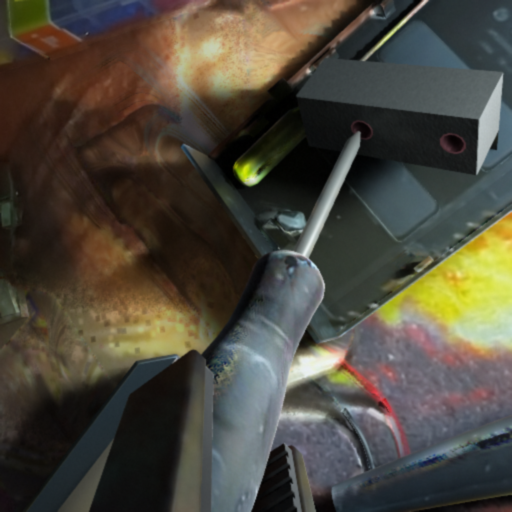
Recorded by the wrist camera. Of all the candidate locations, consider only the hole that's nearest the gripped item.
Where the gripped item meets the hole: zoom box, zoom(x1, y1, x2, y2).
zoom(300, 80, 410, 190)
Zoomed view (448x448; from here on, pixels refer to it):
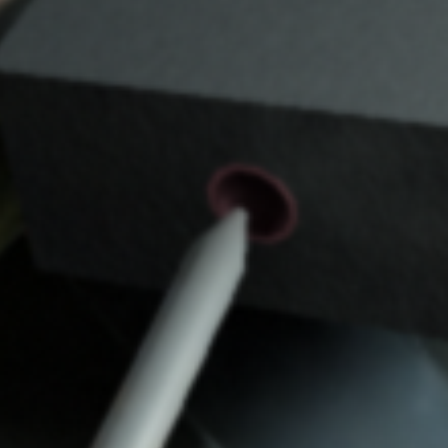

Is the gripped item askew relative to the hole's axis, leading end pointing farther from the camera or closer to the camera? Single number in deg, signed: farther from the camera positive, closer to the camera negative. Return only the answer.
+12

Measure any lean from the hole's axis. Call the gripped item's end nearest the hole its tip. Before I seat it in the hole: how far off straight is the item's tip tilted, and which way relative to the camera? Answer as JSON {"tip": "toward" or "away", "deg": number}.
{"tip": "away", "deg": 12}

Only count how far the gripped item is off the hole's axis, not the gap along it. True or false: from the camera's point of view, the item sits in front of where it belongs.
True

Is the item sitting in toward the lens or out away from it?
in

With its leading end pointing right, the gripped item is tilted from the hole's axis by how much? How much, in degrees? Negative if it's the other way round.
-4

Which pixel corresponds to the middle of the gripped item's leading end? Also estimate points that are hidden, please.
[238, 214]

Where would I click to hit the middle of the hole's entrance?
[252, 204]

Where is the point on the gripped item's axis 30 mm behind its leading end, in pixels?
[147, 398]

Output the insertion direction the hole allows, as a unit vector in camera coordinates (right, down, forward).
[0.50, -0.74, 0.44]

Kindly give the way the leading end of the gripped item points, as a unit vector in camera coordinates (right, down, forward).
[0.39, -0.68, 0.62]

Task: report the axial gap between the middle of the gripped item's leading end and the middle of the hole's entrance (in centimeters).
0.37 cm

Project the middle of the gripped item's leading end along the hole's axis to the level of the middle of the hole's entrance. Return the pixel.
[254, 190]

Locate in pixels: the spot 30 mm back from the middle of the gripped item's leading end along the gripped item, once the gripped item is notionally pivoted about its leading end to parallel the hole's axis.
[99, 426]

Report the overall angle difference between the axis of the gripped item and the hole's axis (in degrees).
13°
